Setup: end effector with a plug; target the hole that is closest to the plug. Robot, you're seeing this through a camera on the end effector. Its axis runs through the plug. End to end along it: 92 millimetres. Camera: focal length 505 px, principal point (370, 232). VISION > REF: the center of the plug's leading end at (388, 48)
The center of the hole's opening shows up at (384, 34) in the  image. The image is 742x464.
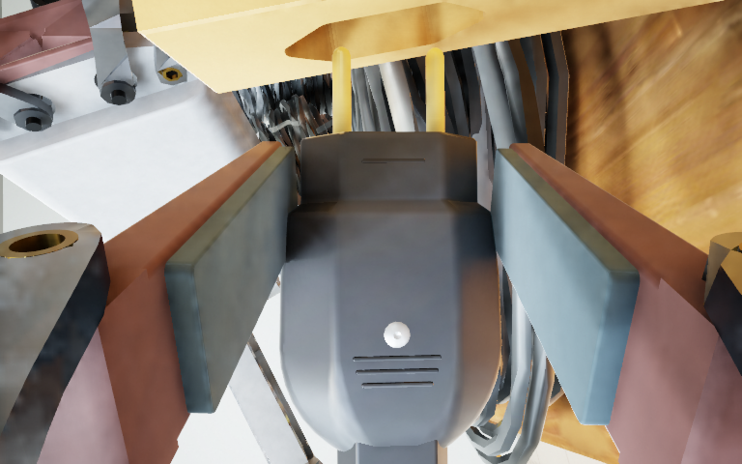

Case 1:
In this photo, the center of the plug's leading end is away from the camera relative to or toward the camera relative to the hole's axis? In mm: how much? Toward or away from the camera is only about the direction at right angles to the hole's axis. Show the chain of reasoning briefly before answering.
Leading end at (388, 48), hole at (384, 34)
Gap along the axis ≈ 3.0 mm
Pushed straight in, it lands at (385, 34)
Its miss has a component of 0.7 px toward the camera
Scale that way ≈ 1.85 px/mm
Offset = 0.7 / 1.85 = 0.4 mm
Answer: Toward, 0.4 mm
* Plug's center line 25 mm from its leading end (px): (389, 172)
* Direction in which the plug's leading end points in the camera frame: [-0.01, -1.00, 0.00]
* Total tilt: 9 degrees
